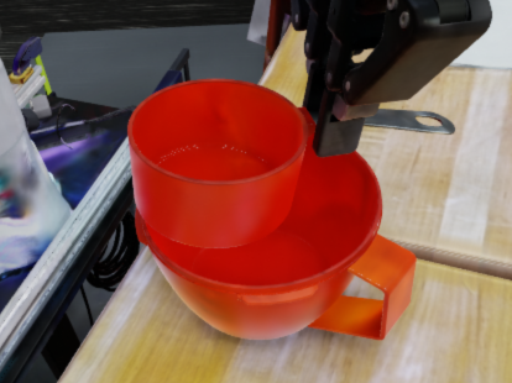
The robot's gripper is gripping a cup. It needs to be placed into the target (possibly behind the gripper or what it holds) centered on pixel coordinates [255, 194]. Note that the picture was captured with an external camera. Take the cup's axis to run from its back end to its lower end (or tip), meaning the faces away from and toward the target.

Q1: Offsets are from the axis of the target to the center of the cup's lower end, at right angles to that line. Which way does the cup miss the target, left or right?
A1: left
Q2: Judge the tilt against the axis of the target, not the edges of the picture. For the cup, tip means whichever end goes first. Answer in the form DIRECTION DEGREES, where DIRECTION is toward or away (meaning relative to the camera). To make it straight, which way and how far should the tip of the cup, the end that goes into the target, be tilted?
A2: away 2
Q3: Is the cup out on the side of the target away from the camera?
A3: No
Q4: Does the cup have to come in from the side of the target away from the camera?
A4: No
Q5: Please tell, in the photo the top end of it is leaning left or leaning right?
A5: right
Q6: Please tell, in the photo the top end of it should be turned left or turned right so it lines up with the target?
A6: left
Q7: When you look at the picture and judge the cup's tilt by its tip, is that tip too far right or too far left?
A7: The tip is too far left.
